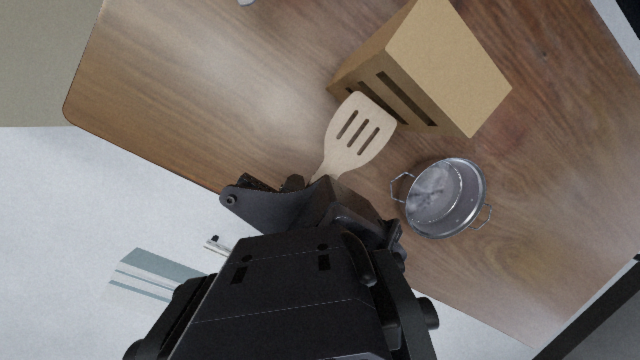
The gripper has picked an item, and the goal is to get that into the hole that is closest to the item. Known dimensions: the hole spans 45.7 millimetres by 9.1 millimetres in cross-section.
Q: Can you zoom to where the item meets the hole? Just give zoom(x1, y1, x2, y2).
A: zoom(290, 20, 450, 180)
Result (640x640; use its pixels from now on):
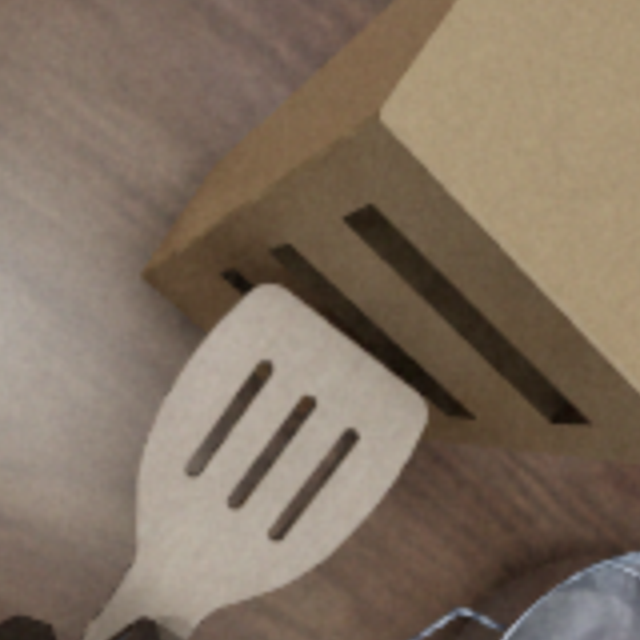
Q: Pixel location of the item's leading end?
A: [349, 340]
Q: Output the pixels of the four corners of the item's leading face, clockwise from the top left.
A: [270, 275], [433, 400], [422, 400], [266, 282]
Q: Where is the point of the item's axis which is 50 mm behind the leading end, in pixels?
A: [183, 564]
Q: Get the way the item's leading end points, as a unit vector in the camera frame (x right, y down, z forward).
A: [0.57, -0.77, -0.27]
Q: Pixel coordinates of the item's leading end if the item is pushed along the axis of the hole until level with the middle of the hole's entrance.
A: [352, 335]
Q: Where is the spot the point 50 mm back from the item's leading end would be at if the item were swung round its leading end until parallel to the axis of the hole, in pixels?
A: [183, 567]
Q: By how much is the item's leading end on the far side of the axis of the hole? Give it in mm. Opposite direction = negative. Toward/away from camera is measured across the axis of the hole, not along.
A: +6
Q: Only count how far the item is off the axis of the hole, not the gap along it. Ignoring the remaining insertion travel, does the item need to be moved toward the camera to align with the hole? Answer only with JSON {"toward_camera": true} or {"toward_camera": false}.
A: {"toward_camera": true}
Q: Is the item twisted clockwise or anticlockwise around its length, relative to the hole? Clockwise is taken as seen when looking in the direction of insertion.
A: Anticlockwise
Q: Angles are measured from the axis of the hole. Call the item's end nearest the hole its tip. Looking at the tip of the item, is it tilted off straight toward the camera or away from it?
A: Toward
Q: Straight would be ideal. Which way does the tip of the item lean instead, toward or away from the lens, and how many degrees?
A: Toward the lens, 7°
